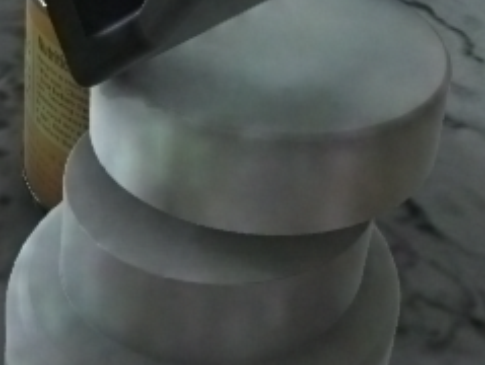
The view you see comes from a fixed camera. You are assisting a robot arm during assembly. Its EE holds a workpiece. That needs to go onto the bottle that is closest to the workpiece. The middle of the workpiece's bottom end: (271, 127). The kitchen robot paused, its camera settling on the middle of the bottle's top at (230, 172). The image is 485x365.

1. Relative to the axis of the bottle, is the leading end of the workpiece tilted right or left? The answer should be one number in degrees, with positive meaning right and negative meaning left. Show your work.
Leading end at (271, 127)
10 mm back along its center line: (279, 66)
If it were straight, that would be at (280, 67)
The difference has a component of 0.6 px left
At about 7.59 px/mm, that's 0.6 / 7.59 = 0.1 mm
Its upper end leans asin(0.1 / 10) = 1° that way, so its leading end points right
Answer: 1
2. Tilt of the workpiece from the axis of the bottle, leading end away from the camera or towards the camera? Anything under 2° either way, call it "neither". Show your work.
If it were straight, the workpiece would be seen about 54° from end-on
It's seen about 55° from end-on
Its upper end leans 55 - 54 = 1° away from the camera, so its leading end points towards the camera
Answer: neither
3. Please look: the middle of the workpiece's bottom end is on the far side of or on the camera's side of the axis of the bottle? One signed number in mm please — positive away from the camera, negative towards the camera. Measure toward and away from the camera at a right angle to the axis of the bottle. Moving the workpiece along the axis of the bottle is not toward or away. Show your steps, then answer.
Leading end at (271, 127), bottle at (230, 172)
Gap along the axis ≈ 2.8 mm
Pushed straight on, it lands at (268, 142)
Its miss has a component of 32.8 px away from the camera
Scale that way ≈ 4.59 px/mm
Offset = 32.8 / 4.59 = 7.1 mm
Answer: 7.1
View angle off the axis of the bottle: 51°
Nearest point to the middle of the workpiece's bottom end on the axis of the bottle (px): (232, 155)
